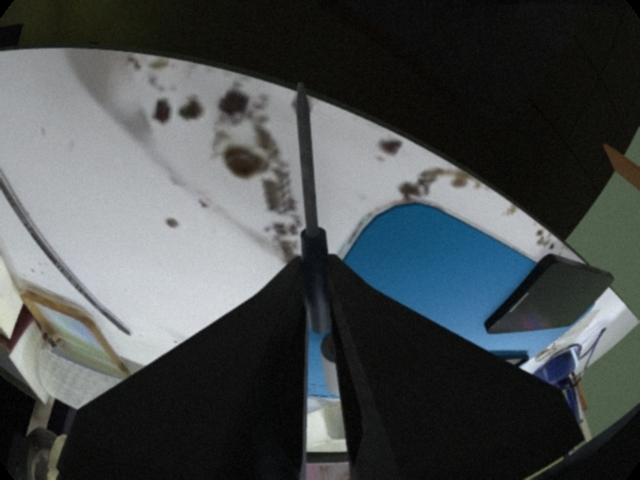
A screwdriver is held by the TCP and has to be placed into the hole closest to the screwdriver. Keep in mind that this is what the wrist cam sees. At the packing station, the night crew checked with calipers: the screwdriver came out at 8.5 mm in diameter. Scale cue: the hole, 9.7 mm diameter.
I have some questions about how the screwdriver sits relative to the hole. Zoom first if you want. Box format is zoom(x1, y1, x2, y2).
zoom(250, 260, 360, 370)
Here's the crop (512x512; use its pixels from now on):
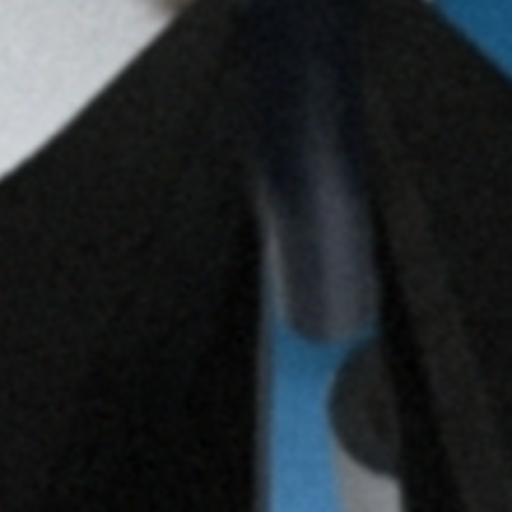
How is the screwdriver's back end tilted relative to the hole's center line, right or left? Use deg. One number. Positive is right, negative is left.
+1
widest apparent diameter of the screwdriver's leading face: 100 px
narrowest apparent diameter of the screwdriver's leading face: 82 px
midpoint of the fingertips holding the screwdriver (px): (308, 53)
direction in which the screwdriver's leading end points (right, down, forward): [0.05, 0.78, 0.62]
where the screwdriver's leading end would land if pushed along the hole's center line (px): (337, 371)
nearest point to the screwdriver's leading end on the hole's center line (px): (417, 342)
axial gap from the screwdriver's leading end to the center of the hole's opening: 11.0 mm
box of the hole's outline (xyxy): [364, 355, 472, 448]
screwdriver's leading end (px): (329, 310)
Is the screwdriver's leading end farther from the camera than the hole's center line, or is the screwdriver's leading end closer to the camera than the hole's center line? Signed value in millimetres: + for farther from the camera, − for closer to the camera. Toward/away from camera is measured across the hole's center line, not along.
+3.9
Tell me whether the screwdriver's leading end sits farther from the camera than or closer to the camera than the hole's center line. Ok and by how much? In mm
3.9 mm farther
